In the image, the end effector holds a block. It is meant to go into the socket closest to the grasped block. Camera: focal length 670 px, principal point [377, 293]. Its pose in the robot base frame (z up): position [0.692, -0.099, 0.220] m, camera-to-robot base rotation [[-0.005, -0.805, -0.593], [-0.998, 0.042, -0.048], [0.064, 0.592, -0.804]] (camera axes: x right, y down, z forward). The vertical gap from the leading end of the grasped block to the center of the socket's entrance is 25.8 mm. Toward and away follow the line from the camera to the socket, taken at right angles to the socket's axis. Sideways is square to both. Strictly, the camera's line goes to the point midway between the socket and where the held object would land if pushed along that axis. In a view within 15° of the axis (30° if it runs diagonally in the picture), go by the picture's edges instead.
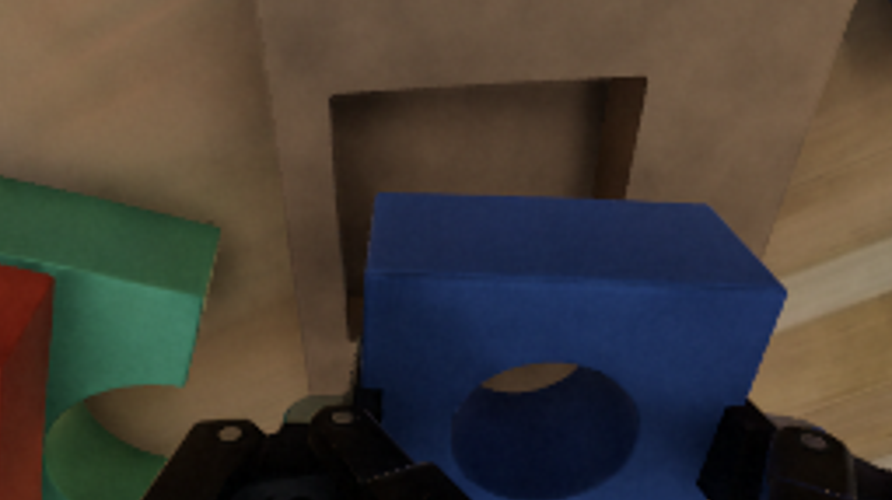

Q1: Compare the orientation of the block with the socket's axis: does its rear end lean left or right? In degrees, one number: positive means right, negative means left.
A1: -3.8
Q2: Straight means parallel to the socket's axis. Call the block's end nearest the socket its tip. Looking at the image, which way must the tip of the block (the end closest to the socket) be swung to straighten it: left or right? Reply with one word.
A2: left
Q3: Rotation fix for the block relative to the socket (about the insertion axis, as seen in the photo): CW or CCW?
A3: CCW
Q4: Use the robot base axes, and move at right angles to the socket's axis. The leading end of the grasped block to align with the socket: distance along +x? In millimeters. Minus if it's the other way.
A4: 17
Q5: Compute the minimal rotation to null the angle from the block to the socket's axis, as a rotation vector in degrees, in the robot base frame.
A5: [6, -5, 0]
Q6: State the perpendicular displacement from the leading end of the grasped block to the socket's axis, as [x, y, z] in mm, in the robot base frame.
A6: [17.0, 6.6, 0.0]
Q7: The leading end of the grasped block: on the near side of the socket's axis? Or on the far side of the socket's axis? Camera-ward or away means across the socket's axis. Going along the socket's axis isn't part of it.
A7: Far side
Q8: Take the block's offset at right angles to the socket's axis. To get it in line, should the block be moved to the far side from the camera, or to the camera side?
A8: To the camera side, 18 mm.
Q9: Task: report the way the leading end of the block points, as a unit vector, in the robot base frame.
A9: [-0.08, -0.11, -0.99]
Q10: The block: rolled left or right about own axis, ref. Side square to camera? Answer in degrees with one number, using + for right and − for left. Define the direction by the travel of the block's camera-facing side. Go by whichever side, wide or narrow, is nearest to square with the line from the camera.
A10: 18.1
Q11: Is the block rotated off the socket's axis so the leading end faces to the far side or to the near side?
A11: Far side
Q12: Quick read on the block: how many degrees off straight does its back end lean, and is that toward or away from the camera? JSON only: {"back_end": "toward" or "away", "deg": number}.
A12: {"back_end": "toward", "deg": 6.8}
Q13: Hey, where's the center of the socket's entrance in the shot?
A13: [480, 225]
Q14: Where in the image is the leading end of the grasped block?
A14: [519, 333]
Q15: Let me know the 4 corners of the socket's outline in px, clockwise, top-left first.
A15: [325, 93], [650, 73], [599, 325], [347, 344]
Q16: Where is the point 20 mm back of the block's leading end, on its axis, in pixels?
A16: [531, 383]
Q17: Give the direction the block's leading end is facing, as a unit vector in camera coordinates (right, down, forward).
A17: [0.04, -0.52, 0.85]
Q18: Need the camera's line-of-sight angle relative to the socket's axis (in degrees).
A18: 32.8°
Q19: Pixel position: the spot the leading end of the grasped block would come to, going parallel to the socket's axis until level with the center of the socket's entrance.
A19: [498, 275]
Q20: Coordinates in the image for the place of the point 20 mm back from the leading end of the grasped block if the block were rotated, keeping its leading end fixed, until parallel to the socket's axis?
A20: [540, 389]
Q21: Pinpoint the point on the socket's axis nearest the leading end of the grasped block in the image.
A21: [500, 280]
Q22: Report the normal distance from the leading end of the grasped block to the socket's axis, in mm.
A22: 18 mm
